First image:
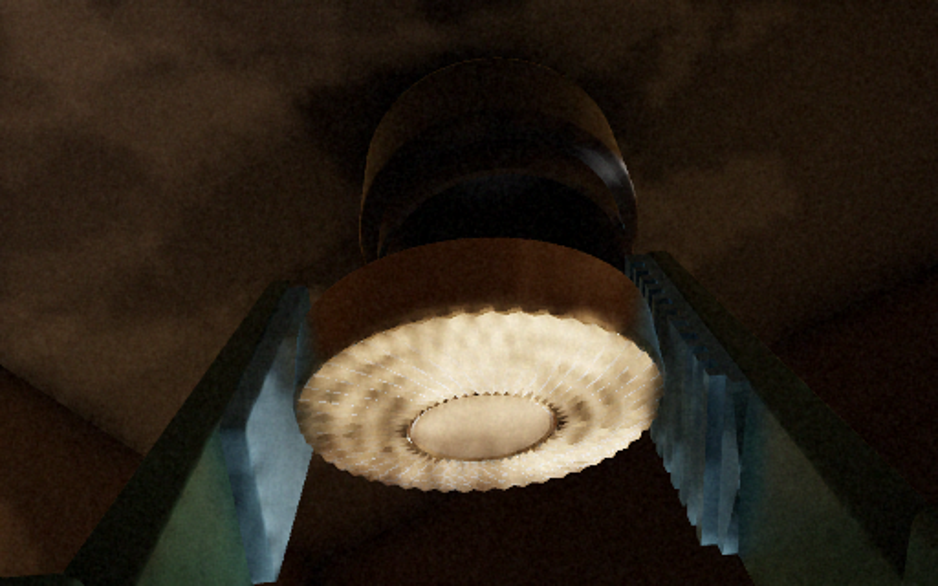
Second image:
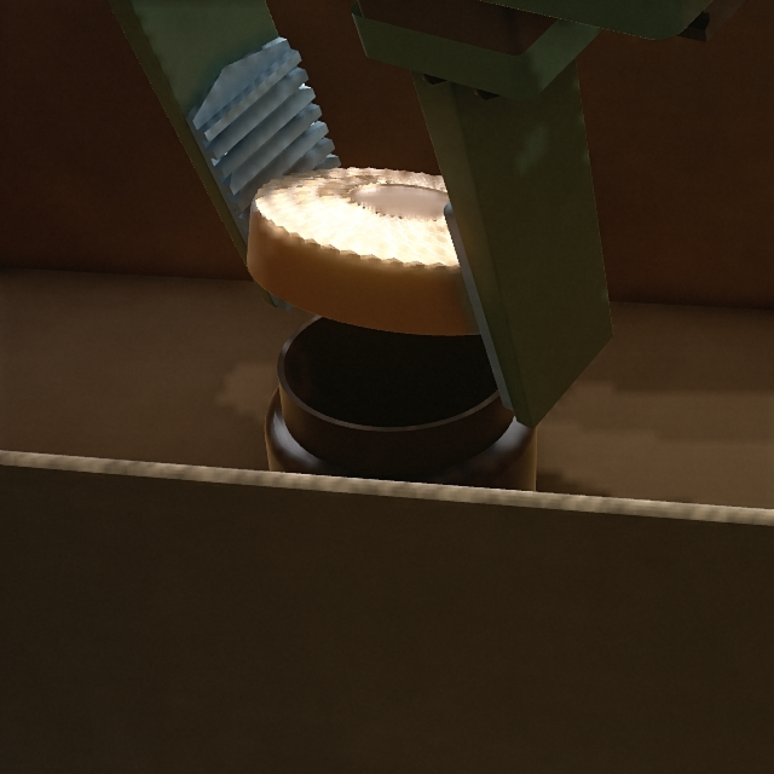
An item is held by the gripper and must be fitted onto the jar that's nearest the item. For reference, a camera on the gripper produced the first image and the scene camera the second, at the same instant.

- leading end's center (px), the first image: (475, 350)
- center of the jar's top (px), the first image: (504, 280)
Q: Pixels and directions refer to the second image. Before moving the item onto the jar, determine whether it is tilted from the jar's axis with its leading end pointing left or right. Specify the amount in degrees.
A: left, 10°
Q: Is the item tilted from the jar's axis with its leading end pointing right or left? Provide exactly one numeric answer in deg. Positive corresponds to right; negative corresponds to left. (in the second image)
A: -10
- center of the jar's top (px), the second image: (397, 357)
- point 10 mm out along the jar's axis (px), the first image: (509, 315)
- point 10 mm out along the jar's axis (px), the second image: (394, 313)
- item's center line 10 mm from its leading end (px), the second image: (408, 222)
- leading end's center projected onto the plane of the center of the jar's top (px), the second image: (406, 378)
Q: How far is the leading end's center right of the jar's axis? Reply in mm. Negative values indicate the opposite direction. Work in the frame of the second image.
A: 1.6
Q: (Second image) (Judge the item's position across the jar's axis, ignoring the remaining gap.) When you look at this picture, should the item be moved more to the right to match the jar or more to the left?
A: left
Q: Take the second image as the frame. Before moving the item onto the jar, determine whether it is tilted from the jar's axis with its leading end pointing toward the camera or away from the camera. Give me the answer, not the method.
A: toward
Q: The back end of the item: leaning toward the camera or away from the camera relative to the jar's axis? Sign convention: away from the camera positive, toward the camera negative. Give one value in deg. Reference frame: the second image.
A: 11
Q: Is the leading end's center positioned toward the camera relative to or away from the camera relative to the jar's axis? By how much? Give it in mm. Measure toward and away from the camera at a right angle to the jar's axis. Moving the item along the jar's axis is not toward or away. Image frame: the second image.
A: toward, 7.1 mm
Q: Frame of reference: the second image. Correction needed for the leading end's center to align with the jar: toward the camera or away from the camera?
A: away
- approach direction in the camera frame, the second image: [0.05, 0.81, 0.58]
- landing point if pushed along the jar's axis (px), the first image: (469, 265)
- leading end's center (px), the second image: (401, 275)
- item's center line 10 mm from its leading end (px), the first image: (480, 407)
